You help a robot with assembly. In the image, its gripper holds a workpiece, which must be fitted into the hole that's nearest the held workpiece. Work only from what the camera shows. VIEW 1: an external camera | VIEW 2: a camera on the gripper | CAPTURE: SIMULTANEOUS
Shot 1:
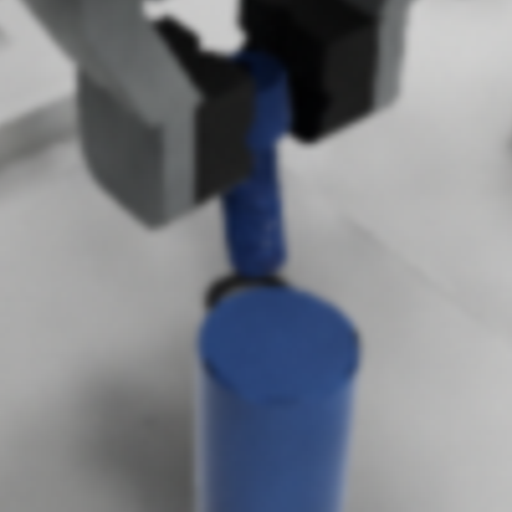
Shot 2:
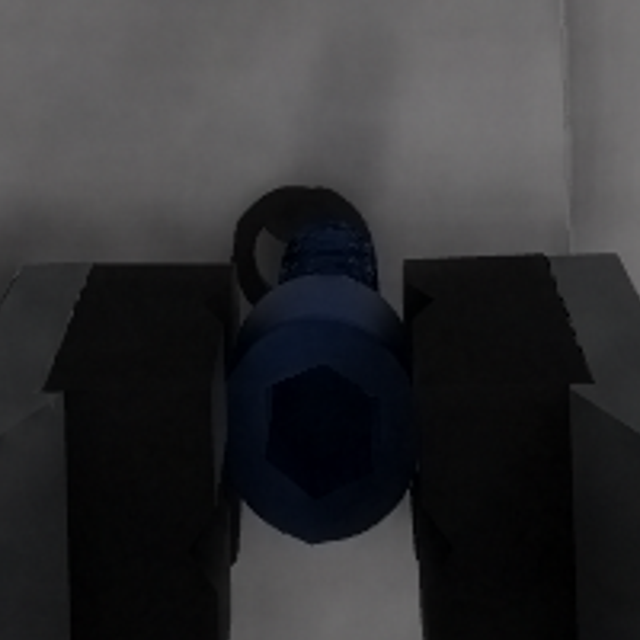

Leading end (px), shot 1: x=257, y=259
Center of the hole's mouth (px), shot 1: x=251, y=302
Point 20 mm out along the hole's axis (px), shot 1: x=259, y=188
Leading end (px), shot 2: x=328, y=267
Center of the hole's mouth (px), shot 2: x=303, y=255
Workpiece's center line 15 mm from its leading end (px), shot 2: x=325, y=338
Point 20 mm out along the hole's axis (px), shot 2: x=308, y=399
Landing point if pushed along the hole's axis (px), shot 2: x=326, y=235
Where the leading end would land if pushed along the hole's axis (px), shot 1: x=255, y=288

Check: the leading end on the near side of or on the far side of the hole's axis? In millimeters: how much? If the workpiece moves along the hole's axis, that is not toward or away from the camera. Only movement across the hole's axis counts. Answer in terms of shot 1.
2.7 mm to the far side

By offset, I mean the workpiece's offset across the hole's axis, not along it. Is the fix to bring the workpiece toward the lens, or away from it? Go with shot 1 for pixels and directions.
Toward the lens, 2.7 mm.

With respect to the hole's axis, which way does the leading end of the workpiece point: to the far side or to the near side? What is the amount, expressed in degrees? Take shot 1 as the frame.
6 degrees to the near side

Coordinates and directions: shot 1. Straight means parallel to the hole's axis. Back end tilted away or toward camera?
away

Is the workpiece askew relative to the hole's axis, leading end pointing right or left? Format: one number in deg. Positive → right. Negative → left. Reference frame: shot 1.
10

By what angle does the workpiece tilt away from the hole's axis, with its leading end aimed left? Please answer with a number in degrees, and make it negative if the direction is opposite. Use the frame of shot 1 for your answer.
-10

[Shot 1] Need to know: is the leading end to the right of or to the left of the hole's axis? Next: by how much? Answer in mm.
0.4 mm right
